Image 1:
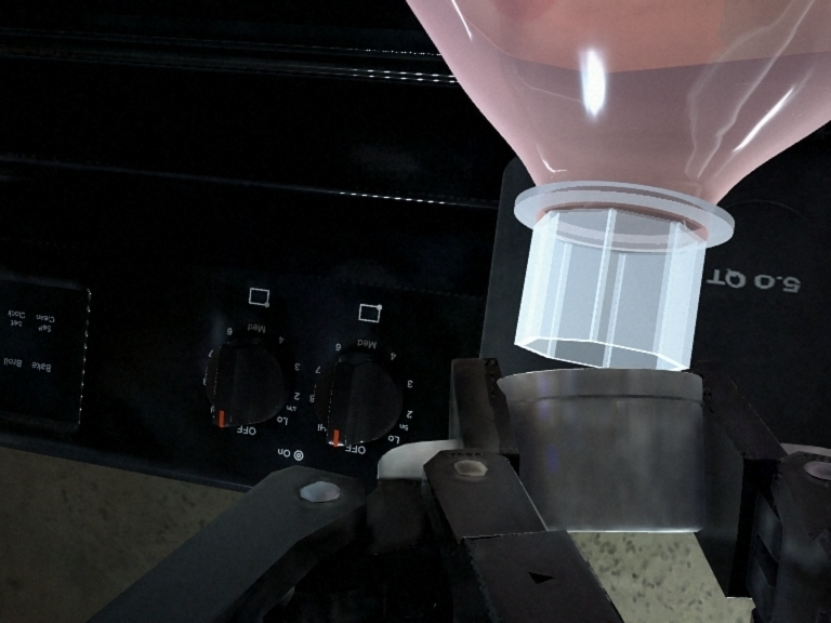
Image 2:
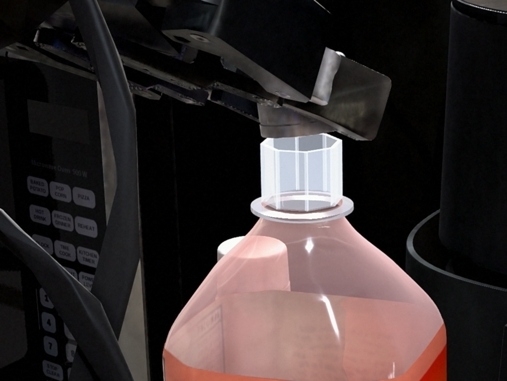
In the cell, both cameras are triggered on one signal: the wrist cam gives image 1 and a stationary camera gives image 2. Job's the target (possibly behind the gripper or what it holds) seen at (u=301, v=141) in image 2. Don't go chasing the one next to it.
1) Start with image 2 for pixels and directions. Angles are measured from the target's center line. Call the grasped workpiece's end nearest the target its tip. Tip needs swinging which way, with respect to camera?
Away from the camera.
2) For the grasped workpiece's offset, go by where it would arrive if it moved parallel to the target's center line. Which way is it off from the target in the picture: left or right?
Right
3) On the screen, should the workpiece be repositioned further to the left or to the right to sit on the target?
It should be repositioned further to the left.
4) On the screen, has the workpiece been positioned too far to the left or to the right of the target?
It has been positioned too far to the right.
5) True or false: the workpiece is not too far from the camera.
False
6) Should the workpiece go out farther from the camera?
No
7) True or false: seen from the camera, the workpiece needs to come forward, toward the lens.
True
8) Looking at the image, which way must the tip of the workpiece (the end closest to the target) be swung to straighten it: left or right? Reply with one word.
left
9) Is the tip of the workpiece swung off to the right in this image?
Yes.
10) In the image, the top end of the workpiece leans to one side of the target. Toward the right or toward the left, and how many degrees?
Toward the left, 7.8°
